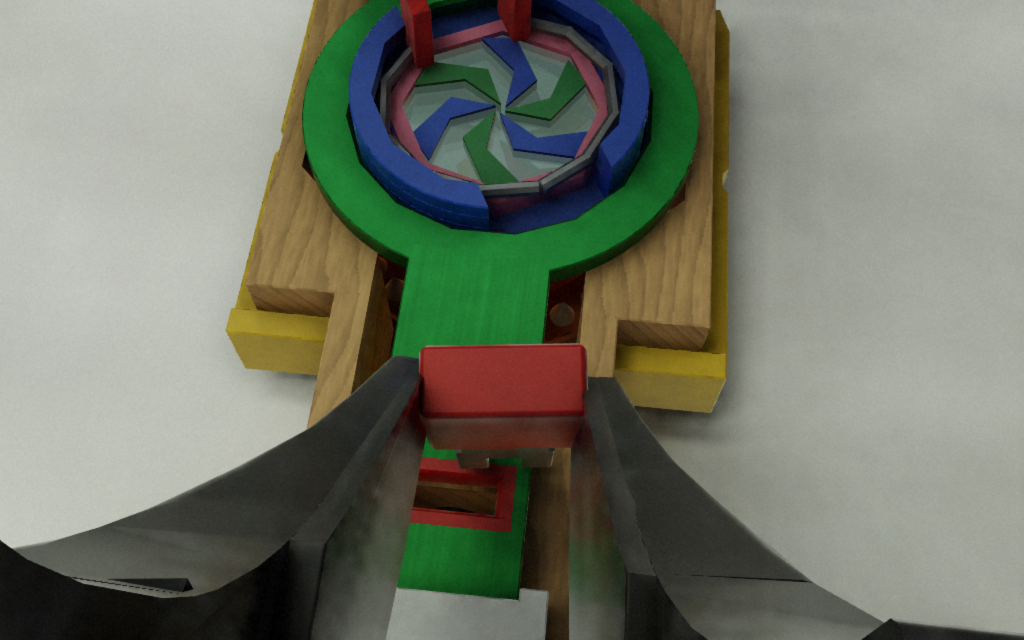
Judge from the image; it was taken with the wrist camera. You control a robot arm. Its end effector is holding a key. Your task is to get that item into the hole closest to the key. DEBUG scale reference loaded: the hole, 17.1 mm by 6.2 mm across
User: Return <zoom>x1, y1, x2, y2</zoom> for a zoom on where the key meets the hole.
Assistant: <zoom>340, 270, 670, 600</zoom>
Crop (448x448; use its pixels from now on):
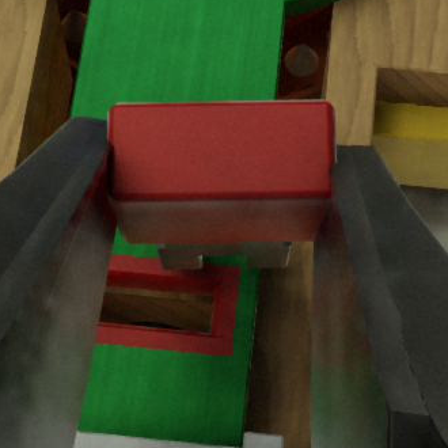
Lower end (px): (224,255)
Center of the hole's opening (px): (146,301)
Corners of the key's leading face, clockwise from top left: (169,243), (279,241), (280,267), (169,269)
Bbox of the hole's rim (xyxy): [75, 271, 217, 333]
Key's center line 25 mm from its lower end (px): (223,212)
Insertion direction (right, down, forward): [0.00, 0.46, 0.89]

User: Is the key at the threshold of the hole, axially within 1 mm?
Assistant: Yes
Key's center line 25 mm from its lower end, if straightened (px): (224,179)
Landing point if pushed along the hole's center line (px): (224,257)

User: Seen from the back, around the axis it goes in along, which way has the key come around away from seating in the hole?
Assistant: Counterclockwise

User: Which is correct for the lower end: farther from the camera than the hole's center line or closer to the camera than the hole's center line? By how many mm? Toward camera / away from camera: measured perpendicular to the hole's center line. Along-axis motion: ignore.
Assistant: 5.2 mm farther

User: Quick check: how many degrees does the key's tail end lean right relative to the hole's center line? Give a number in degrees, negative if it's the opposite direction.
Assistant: -1

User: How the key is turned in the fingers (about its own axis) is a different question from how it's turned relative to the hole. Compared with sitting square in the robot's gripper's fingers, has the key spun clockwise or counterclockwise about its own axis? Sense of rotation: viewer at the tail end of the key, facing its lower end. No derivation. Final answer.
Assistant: Counterclockwise

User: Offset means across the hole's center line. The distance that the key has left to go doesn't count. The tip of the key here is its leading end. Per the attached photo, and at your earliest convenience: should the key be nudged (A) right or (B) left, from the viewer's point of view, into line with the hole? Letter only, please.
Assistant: B

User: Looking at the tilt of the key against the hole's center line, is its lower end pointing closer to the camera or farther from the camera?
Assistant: Farther
